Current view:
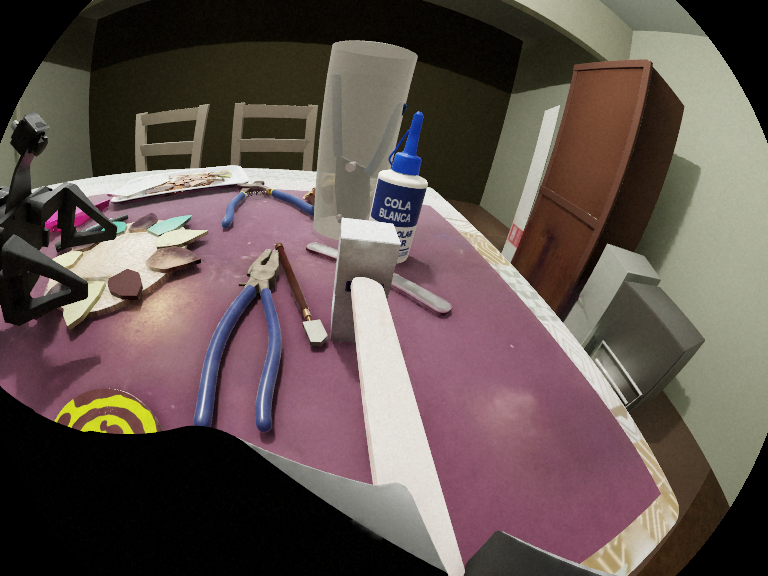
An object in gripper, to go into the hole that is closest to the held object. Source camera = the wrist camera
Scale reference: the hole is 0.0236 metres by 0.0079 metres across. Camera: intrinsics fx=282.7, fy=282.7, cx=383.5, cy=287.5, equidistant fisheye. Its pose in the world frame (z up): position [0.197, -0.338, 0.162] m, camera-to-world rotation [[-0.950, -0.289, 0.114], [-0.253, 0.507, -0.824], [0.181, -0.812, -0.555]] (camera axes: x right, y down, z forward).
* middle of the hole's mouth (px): (364, 287)
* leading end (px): (365, 280)
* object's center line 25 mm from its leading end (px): (369, 301)
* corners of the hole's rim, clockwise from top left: (347, 281), (382, 284), (380, 293), (346, 291)
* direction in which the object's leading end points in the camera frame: [-0.14, -0.49, 0.86]
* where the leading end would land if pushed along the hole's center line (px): (364, 272)
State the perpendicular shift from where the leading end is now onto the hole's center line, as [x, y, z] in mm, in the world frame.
[-1.4, -0.6, -12.1]
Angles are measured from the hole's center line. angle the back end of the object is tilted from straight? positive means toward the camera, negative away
+6°
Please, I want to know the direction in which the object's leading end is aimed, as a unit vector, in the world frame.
[0.37, -0.92, -0.10]
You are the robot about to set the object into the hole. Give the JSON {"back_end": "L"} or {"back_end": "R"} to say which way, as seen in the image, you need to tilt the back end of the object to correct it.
{"back_end": "L"}
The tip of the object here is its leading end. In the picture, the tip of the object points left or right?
left
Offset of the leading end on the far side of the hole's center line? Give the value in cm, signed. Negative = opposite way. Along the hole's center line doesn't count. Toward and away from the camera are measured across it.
-1.21
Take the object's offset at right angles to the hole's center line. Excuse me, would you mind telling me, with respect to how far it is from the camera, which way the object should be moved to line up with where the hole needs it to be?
Farther from the camera
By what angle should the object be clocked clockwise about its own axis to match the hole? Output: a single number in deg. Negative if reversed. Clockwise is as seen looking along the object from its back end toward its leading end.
-10
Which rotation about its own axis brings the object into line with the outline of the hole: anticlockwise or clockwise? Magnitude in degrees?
10 deg anticlockwise
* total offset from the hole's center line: 1.22 cm
